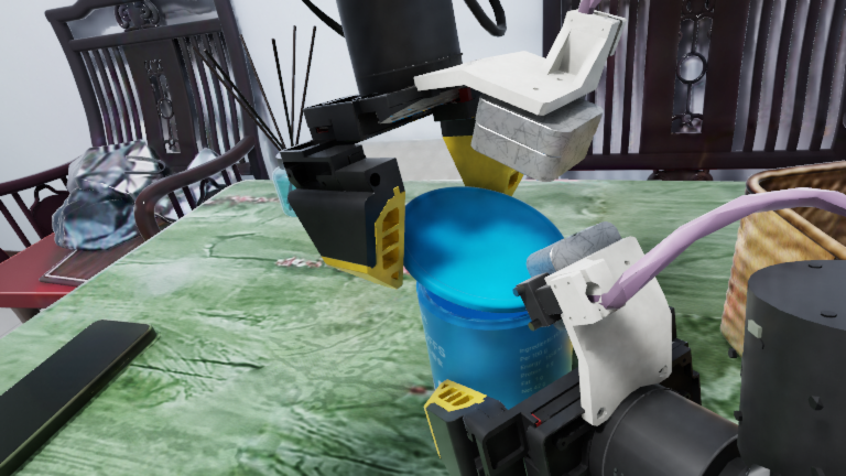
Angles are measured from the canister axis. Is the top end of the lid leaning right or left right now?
Right
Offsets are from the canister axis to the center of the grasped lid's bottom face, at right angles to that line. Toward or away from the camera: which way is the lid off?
Toward the camera
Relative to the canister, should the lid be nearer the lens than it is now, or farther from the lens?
Farther
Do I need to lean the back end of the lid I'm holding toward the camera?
No.
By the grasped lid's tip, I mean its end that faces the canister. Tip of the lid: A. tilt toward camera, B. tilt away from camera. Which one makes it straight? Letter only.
A
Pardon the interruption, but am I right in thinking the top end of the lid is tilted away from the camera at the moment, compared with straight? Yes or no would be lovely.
No
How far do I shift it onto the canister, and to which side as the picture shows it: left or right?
4.8 mm to the right
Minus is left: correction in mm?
4.8 mm
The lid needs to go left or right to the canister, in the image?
Right
